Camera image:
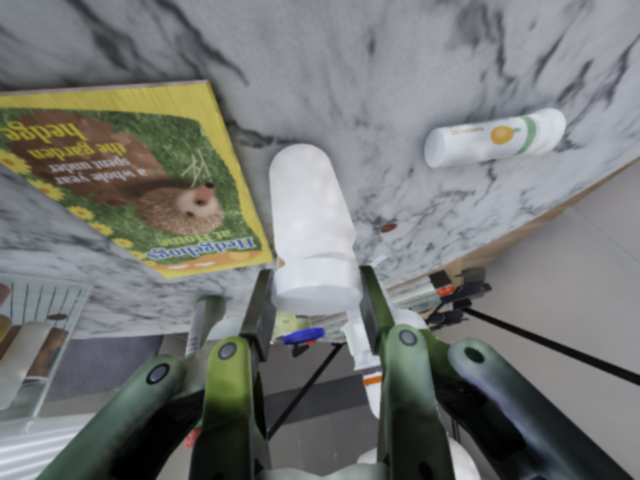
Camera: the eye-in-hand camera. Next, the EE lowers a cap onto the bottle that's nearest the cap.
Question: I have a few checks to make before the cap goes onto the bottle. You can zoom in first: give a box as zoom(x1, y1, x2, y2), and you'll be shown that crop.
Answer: zoom(240, 190, 380, 330)
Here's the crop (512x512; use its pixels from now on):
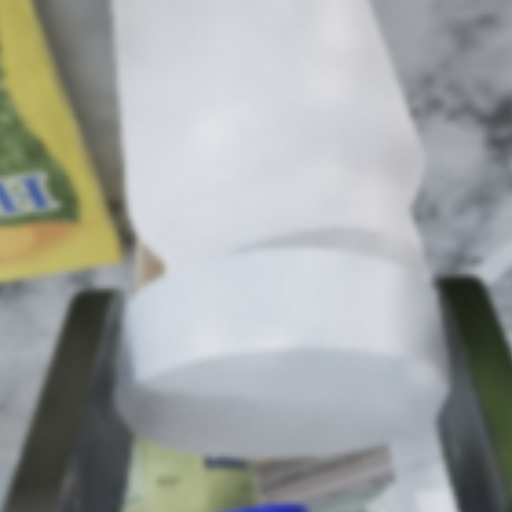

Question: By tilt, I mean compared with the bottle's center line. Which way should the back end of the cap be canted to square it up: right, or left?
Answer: It should be canted right.

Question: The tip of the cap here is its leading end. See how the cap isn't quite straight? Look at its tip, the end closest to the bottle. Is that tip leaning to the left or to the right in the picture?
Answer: Right

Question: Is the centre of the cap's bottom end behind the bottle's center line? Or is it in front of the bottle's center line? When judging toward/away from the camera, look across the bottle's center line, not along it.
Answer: in front

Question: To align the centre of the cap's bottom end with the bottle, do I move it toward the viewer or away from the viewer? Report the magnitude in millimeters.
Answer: away, 4.6 mm
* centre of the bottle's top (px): (301,298)
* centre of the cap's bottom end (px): (283,327)
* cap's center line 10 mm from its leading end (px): (286,393)
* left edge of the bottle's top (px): (172,326)
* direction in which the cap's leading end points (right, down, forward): [-0.05, -0.82, 0.57]
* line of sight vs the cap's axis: 66°
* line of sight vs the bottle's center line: 64°
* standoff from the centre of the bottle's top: 6.1 mm
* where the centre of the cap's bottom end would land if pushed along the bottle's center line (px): (276,290)
